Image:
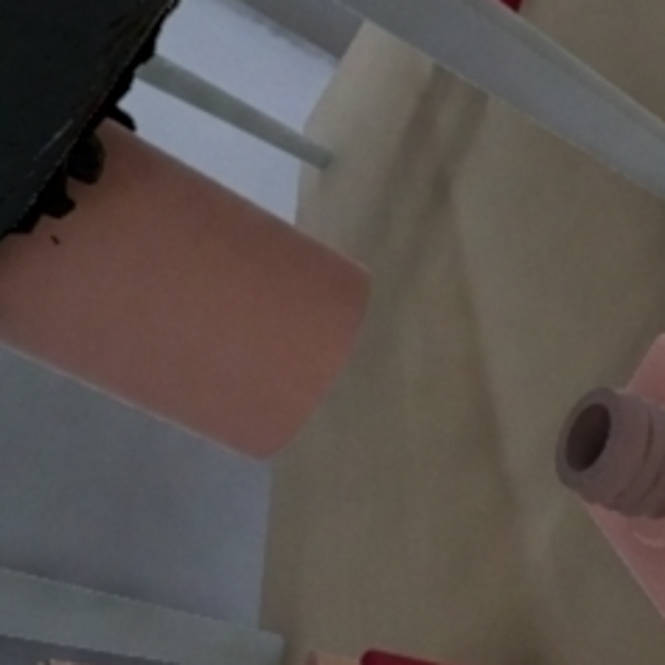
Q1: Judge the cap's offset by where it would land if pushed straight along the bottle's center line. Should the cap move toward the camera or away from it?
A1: toward
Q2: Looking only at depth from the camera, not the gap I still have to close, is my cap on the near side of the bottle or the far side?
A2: It's on the far side.
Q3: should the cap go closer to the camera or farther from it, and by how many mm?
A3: closer to the camera, 1.4 mm
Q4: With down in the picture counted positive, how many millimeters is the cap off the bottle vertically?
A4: 2.9 mm
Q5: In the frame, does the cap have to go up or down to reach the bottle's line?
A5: It has to go up in the frame.
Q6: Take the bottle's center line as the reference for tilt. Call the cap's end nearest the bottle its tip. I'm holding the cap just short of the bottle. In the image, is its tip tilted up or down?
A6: Down
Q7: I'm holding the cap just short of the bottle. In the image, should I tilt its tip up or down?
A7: Up
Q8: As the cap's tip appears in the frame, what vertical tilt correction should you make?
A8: Tip tilted up
